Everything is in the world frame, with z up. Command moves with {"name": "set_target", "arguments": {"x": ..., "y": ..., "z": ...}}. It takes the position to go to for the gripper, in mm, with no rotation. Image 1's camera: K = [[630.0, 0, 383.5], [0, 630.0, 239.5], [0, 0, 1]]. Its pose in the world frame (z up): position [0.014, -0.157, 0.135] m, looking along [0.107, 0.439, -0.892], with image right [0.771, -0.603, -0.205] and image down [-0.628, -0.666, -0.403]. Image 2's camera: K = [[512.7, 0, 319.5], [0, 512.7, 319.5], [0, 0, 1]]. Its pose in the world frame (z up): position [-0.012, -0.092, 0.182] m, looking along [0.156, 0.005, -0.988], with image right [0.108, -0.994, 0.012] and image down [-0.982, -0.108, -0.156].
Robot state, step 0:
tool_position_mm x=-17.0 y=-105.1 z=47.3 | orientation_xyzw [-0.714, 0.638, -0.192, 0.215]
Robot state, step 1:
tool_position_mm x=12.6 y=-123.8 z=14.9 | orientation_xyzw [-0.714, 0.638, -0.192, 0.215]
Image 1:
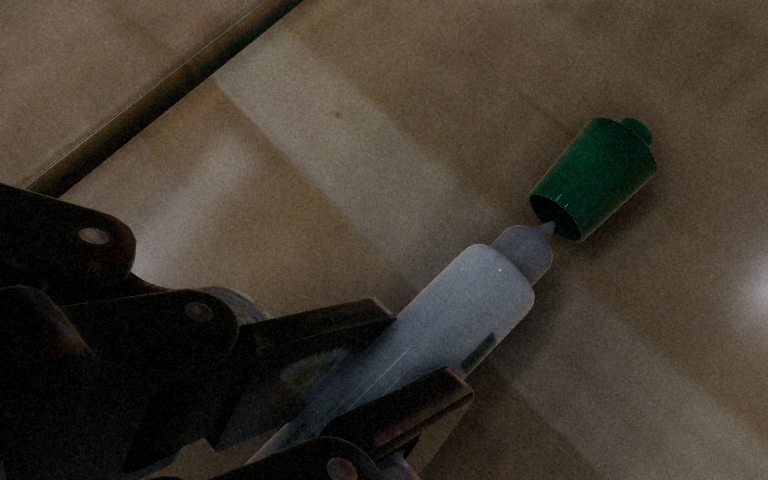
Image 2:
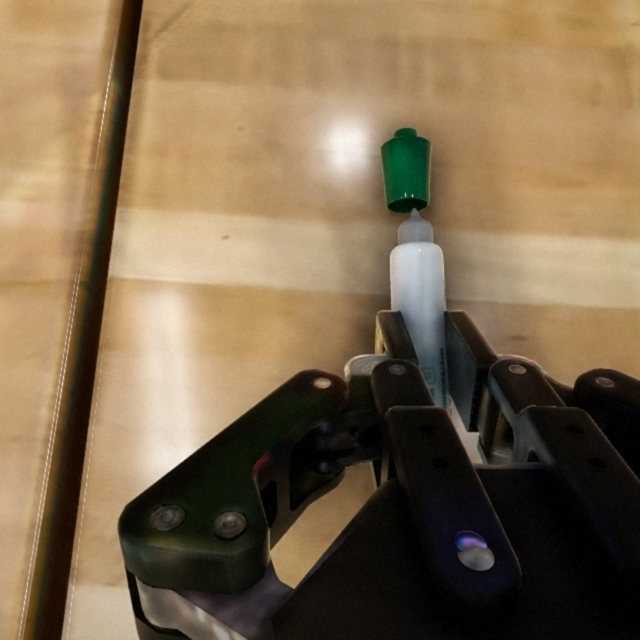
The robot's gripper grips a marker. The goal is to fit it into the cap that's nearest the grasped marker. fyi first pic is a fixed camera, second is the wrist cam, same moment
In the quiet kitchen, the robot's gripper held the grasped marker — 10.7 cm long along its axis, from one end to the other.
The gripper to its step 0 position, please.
{"name": "set_target", "arguments": {"x": -17.0, "y": -105.1, "z": 47.3}}
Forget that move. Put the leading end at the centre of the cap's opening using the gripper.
{"name": "set_target", "arguments": {"x": 15.0, "y": -122.0, "z": 11.2}}
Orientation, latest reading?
[-0.714, 0.638, -0.192, 0.215]
